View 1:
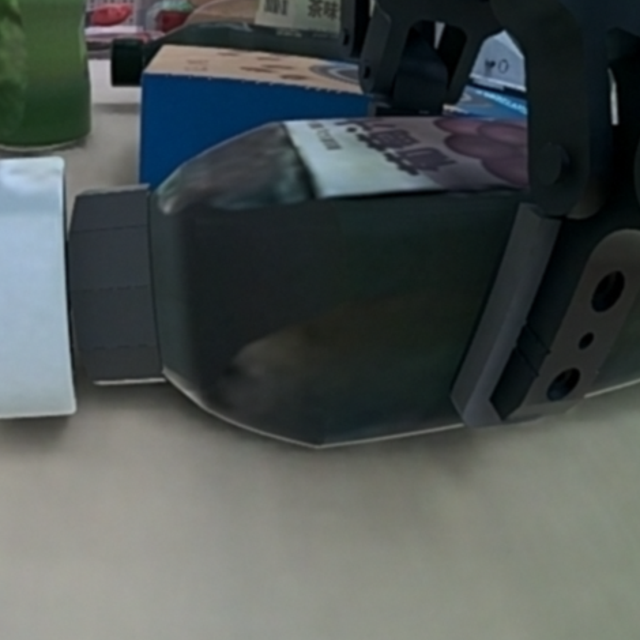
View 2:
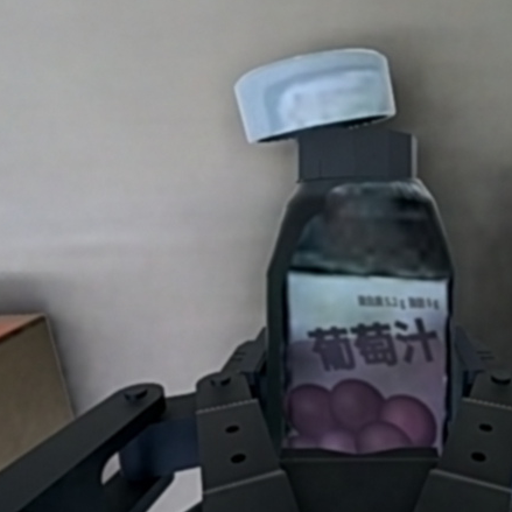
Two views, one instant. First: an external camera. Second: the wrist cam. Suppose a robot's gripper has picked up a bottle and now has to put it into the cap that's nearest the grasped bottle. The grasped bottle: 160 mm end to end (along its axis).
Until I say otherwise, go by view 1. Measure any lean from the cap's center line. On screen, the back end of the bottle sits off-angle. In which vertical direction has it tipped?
Up
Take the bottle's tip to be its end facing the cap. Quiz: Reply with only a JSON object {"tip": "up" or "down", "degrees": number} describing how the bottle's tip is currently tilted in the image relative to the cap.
{"tip": "down", "degrees": 2}
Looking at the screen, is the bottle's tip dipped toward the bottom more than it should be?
Yes
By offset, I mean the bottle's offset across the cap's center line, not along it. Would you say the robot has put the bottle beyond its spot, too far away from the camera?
Yes
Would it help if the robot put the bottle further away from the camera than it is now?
No
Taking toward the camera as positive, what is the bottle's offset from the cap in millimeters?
-11 mm
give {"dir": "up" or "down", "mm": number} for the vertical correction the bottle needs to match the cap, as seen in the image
{"dir": "up", "mm": 1}
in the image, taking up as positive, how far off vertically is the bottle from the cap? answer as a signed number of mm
-1 mm
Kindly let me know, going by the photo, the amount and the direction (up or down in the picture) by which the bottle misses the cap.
Down, 1 mm
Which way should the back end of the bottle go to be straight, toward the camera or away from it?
Away from the camera, by 13°.
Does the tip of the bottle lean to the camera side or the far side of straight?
It leans to the far side, by 13°.
